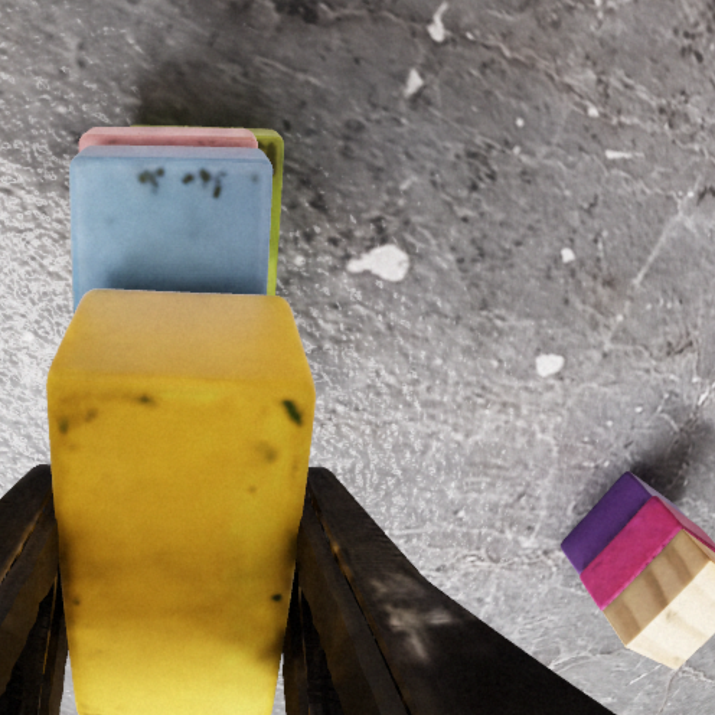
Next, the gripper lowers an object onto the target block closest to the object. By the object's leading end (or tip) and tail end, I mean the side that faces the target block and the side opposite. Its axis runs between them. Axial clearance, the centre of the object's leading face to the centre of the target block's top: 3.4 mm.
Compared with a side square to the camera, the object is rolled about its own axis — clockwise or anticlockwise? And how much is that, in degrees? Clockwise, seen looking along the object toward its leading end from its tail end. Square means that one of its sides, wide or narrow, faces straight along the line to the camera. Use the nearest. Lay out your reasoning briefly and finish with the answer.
Across its leading end, its midline runs from [89, 461] to [272, 467]
Square to the camera, that would run from [89, 460] to [272, 468]
So it's rolled about 1° anticlockwise
Answer: Anticlockwise, 1 degree

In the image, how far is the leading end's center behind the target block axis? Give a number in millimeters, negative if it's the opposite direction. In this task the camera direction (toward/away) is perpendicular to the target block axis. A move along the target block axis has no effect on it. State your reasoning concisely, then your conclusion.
Leading end at [181, 465], target block at [168, 361]
Gap along the axis ≈ 3.4 mm
Pushed straight on, it lands at [181, 454]
Its miss has a component of 92.0 px away from the viewer
Scale that way ≈ 5.62 px/mm
Offset = 92.0 / 5.62 = 16.4 mm
Answer: +16.4

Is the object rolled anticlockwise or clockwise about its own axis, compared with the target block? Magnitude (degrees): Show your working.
Across its leading end, its midline runs from [89, 461] to [272, 467]
Matched to the target block, that would run from [89, 462] to [273, 466]
So it's rolled about 1° clockwise
Answer: Clockwise, 1 degree

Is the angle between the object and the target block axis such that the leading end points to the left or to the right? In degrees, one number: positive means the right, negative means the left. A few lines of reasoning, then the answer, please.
Leading end at [181, 465]
20 mm back along its center line: [177, 547]
If it were straight, that would be at [178, 547]
The difference has a component of 0.4 px to the left
At about 7.68 px/mm, that's 0.4 / 7.68 = 0.1 mm
Its tail end leans asin(0.1 / 20) = 0° that way
Answer: 0

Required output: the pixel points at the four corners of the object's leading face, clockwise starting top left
[85, 284], [288, 291], [258, 600], [96, 595]

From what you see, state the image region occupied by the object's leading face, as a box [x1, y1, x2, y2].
[85, 284, 288, 600]
